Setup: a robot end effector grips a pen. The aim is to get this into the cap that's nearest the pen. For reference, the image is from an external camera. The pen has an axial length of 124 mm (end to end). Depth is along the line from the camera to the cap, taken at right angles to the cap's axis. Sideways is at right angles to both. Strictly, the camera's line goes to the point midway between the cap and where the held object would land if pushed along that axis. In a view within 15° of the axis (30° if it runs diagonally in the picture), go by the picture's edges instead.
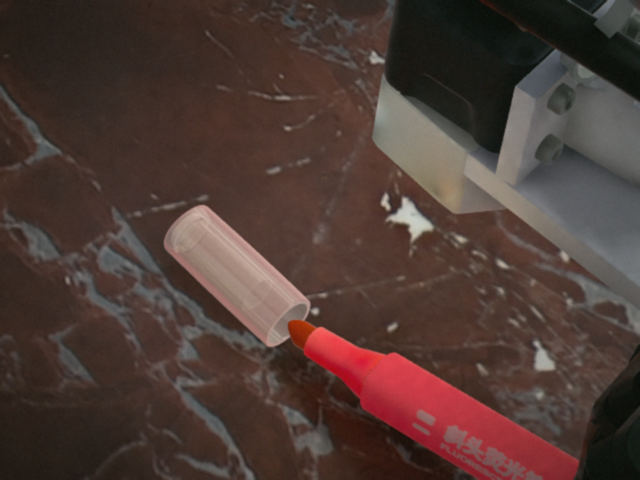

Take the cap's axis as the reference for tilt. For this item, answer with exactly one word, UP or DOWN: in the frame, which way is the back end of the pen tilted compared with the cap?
UP
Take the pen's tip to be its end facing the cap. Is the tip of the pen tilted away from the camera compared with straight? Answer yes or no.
yes
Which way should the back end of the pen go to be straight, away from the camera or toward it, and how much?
Away from the camera, 5 degrees.
